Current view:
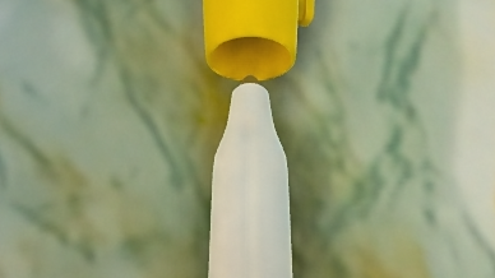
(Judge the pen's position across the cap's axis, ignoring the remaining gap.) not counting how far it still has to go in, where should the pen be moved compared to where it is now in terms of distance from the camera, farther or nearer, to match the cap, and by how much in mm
farther, 1.6 mm
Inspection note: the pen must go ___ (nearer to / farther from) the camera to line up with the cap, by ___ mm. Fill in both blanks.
Farther from, 1.6 mm
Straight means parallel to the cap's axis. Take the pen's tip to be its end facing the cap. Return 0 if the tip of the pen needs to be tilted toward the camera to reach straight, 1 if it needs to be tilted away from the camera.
0
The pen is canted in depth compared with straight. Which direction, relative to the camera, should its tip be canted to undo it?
Toward the camera
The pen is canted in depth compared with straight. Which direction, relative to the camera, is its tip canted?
Away from the camera
